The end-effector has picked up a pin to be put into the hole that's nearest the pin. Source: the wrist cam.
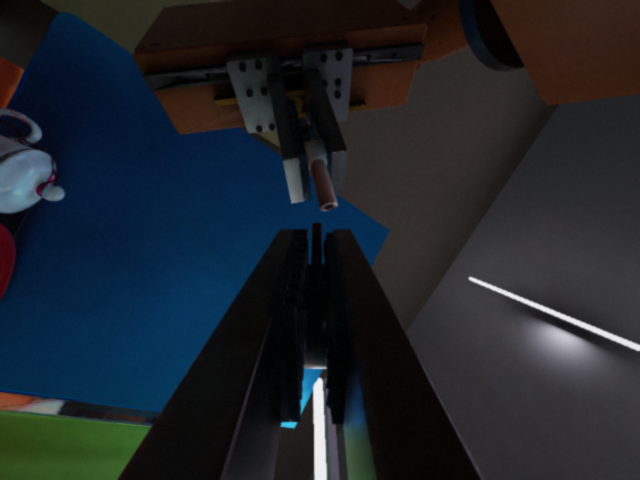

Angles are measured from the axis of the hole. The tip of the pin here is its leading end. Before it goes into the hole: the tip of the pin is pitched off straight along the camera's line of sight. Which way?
Away from the lens

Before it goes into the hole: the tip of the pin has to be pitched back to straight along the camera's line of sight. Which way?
Toward the lens

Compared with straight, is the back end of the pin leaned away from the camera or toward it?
Toward the camera

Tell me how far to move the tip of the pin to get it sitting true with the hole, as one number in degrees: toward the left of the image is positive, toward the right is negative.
11°

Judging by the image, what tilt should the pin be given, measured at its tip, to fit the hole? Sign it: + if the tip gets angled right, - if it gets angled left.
-11°

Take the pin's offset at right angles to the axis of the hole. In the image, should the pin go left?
No
